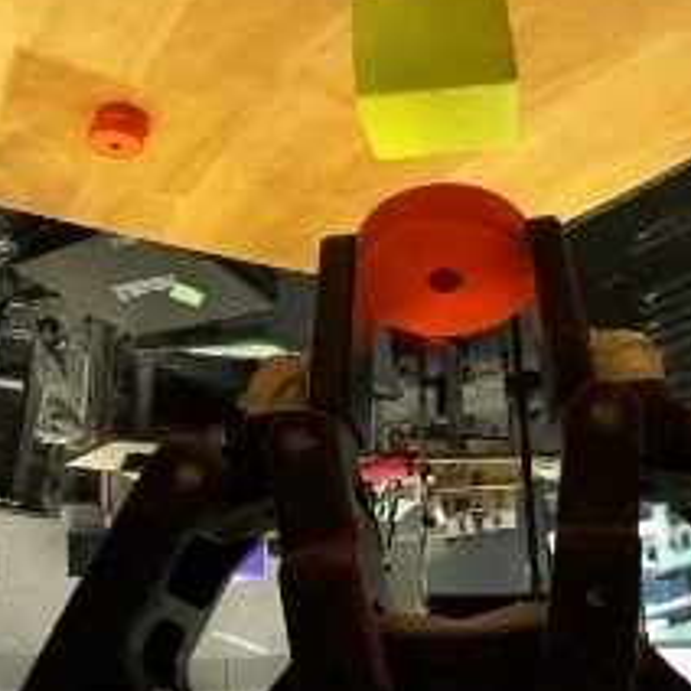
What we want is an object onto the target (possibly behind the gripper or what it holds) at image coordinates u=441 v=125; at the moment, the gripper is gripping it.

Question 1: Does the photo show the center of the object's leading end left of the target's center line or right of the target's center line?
Left

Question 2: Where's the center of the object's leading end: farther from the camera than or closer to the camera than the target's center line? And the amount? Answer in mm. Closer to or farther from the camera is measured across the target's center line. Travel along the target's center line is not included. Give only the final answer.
Farther, 2.2 mm

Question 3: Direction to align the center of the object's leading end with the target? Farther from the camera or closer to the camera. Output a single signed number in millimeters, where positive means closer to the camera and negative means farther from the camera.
2.2

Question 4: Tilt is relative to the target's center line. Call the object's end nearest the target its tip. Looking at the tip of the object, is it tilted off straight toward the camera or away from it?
Away

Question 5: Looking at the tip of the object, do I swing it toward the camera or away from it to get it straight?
Toward

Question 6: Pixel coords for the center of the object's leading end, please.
[443, 245]

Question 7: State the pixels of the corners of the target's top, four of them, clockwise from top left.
[353, 99], [519, 81], [518, 148], [375, 163]

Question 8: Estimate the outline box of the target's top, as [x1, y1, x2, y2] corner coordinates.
[353, 81, 519, 163]

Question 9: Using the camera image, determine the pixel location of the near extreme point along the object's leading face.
[438, 179]

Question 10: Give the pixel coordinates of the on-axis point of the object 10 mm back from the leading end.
[445, 282]

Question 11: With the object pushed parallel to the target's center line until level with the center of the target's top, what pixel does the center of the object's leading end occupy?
[434, 131]

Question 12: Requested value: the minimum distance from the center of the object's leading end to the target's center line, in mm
2.8 mm
